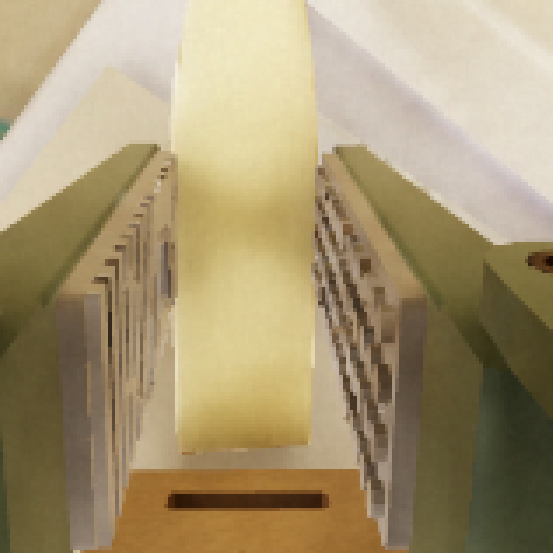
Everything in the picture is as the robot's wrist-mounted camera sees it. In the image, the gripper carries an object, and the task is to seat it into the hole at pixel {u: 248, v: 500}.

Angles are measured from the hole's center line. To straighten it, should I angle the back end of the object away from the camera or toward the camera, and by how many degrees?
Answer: Away from the camera, 2 degrees
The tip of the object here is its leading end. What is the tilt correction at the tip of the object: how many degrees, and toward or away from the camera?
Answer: 2° toward the camera
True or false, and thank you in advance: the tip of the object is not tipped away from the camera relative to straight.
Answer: False
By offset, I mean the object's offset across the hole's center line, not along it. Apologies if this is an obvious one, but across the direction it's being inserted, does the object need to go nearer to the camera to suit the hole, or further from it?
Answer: nearer
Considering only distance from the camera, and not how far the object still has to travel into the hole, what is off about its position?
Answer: It is too far from the camera
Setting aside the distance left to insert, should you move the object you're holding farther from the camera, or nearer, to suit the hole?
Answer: Nearer
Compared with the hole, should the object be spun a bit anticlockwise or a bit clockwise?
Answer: clockwise
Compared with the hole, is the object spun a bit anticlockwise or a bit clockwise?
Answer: anticlockwise
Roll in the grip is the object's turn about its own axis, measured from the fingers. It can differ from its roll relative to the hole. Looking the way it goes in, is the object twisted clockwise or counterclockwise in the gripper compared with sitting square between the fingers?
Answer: It's twisted counterclockwise in the gripper.
